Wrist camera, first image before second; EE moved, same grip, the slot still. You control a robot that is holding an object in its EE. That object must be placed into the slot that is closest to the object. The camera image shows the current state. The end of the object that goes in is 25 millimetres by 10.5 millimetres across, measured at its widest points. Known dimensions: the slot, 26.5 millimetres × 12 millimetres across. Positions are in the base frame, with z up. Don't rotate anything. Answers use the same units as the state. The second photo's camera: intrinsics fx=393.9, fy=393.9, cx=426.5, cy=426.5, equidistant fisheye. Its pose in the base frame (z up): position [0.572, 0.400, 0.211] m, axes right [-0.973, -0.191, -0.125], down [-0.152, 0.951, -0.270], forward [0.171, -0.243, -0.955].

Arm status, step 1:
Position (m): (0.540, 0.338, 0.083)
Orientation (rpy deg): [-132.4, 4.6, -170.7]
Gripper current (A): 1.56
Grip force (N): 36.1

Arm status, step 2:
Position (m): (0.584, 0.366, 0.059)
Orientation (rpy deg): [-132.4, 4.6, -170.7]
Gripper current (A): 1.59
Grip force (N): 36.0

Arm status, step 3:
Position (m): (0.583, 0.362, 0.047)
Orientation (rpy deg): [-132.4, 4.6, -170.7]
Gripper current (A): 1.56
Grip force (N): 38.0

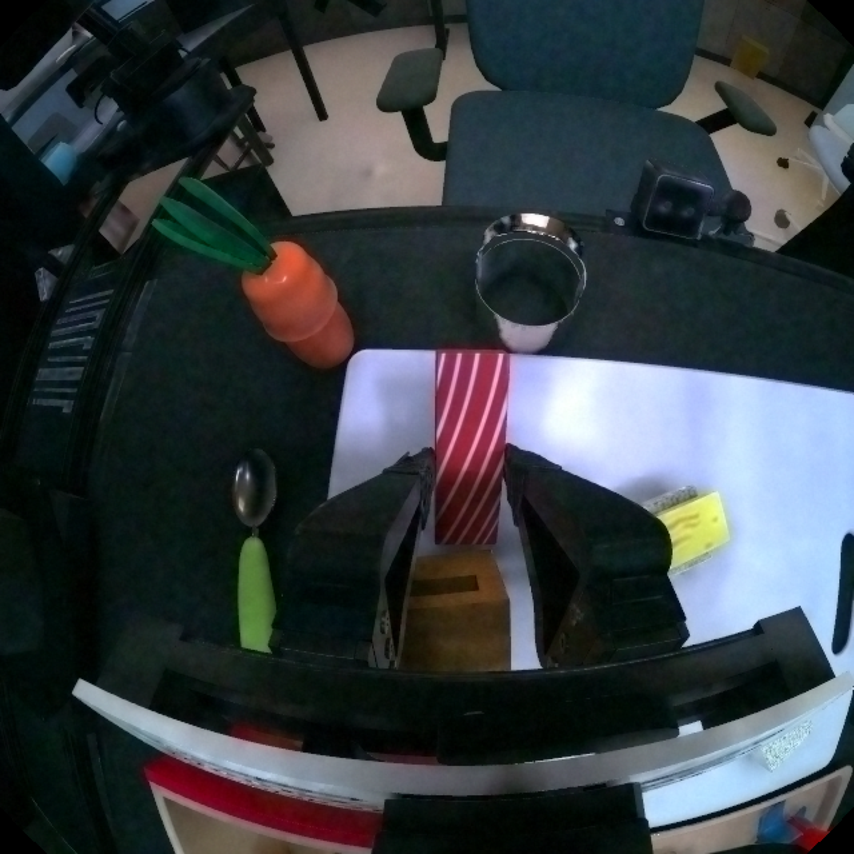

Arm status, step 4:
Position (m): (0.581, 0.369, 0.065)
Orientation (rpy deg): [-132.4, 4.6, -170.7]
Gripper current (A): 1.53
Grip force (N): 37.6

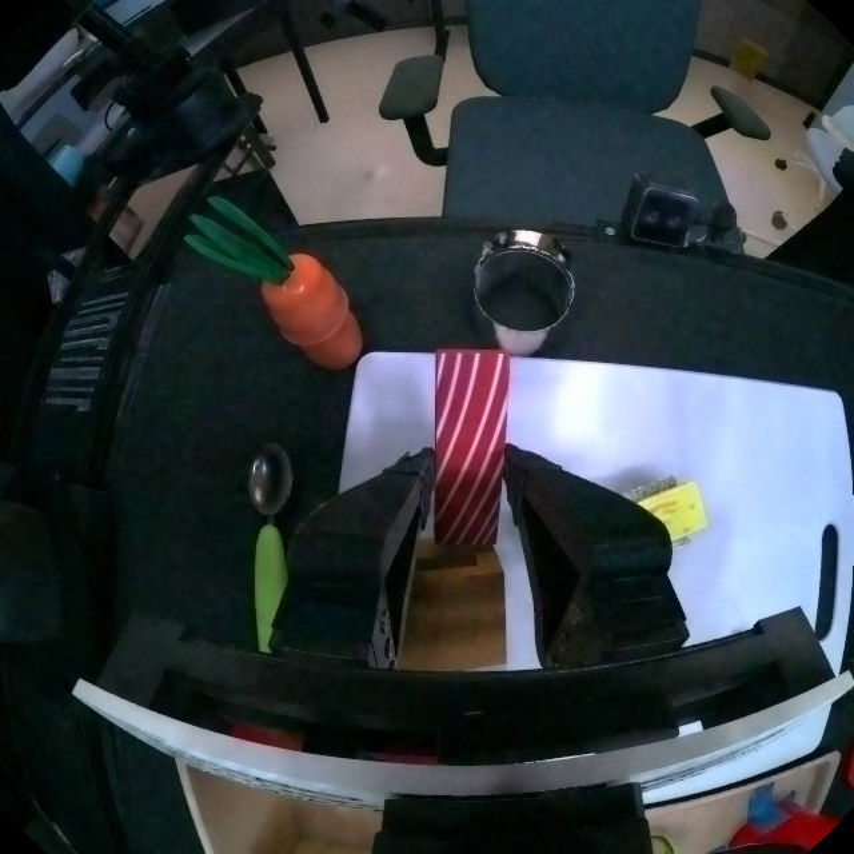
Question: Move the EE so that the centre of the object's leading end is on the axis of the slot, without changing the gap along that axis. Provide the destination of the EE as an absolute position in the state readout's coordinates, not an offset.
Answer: (0.589, 0.374, 0.073)
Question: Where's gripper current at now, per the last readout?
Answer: 1.53 A
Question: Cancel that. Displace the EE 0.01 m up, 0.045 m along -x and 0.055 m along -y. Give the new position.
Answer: (0.536, 0.314, 0.075)
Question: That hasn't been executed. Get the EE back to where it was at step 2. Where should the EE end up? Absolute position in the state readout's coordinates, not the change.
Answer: (0.584, 0.366, 0.059)
